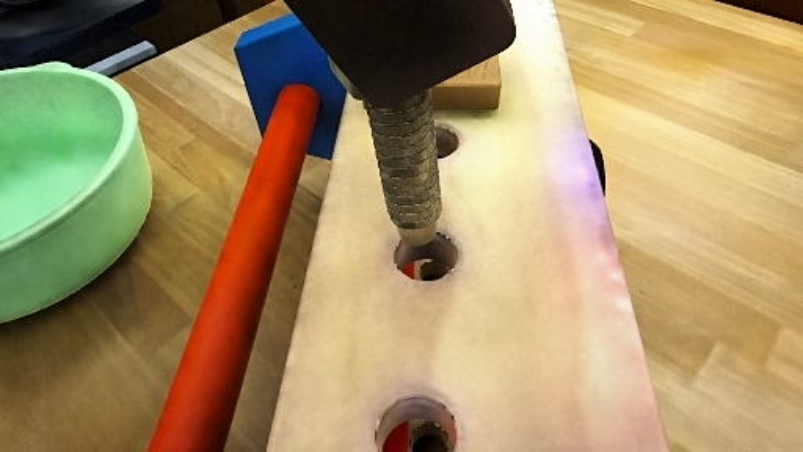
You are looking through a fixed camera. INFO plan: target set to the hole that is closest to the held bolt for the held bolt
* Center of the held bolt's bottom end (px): [418, 232]
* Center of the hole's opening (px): [425, 254]
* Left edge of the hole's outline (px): [394, 255]
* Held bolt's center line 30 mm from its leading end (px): [402, 123]
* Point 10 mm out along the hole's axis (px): [425, 225]
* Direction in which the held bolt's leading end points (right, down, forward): [0.12, 0.65, 0.75]
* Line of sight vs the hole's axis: 39.0°
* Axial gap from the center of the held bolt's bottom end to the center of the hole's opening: 0.75 cm
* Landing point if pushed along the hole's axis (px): [419, 254]

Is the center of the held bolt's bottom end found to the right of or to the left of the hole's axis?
Left

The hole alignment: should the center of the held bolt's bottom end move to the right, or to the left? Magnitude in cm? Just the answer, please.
Right, 0.15 cm

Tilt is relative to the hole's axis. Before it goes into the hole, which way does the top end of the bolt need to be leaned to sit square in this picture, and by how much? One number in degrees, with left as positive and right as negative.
-4.0°

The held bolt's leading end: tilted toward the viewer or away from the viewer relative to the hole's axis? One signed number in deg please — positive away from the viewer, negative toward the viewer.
1.4
